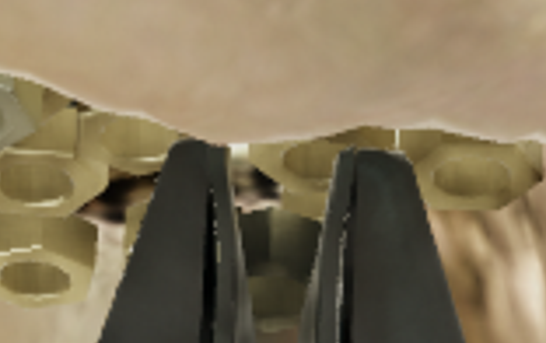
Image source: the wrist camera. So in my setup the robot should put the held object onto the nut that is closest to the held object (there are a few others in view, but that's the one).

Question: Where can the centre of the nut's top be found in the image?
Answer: (139, 141)
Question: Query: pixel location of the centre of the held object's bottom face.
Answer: (271, 242)
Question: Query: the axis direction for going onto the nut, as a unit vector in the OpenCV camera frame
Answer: [0.05, -0.83, 0.56]
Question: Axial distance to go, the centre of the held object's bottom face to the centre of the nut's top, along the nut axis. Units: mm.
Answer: 9 mm
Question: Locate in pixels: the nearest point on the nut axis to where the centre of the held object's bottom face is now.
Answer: (132, 262)
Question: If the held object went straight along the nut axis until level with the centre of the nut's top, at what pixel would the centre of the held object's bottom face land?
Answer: (274, 119)
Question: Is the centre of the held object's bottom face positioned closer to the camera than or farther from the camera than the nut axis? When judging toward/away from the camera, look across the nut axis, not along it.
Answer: closer
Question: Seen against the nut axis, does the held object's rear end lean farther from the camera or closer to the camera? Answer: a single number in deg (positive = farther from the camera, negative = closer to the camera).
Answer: 0.3
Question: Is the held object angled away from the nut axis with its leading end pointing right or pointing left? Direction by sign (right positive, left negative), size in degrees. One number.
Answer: 0.1
